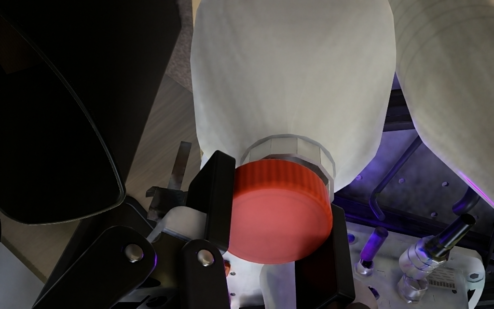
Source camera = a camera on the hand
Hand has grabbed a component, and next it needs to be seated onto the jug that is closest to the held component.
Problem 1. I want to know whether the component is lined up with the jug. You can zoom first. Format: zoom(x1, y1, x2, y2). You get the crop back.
zoom(160, 90, 360, 290)
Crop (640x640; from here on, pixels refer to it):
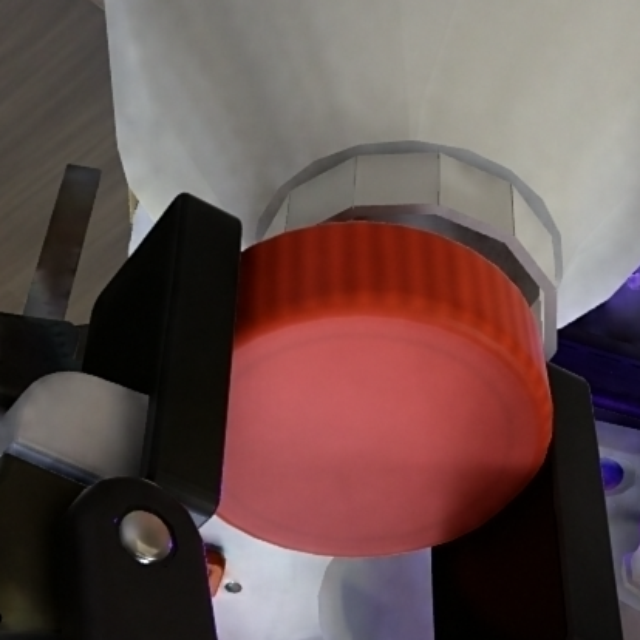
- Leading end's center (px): [354, 353]
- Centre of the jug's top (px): [404, 325]
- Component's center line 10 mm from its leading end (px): [357, 422]
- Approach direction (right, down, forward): [0.09, -0.60, 0.79]
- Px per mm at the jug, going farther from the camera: 6.8
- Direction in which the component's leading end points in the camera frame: [0.01, -0.64, 0.77]
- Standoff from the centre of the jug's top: 4.7 mm
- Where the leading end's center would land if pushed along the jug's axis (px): [356, 325]
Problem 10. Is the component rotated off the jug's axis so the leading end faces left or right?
Left
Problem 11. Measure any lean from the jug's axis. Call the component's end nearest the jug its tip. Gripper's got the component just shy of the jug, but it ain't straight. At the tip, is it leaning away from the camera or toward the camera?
Toward
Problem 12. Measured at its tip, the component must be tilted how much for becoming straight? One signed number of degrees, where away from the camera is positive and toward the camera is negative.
+2.3°
